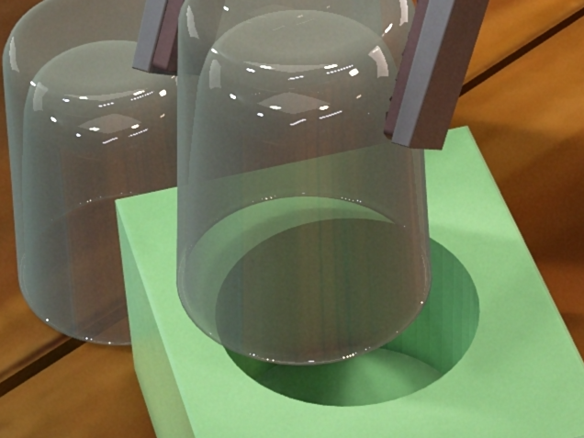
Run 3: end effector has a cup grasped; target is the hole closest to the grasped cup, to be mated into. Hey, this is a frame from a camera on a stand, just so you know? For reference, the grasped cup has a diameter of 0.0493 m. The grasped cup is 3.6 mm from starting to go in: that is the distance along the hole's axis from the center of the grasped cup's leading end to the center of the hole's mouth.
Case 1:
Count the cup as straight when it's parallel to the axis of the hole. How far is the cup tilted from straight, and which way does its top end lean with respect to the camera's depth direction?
2 degrees, top end away from the camera
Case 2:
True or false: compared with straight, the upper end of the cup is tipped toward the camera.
False
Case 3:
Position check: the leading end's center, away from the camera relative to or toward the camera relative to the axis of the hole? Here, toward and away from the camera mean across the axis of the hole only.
away
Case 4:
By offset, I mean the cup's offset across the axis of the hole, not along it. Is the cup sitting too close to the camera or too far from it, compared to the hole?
Too far
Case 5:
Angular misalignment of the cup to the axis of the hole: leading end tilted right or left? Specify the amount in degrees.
left, 1°
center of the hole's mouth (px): (347, 309)
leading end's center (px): (304, 278)
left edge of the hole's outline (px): (214, 314)
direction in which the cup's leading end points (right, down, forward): [0.01, 0.71, 0.70]
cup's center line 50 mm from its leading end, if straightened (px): (295, 79)
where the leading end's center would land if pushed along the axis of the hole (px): (304, 291)
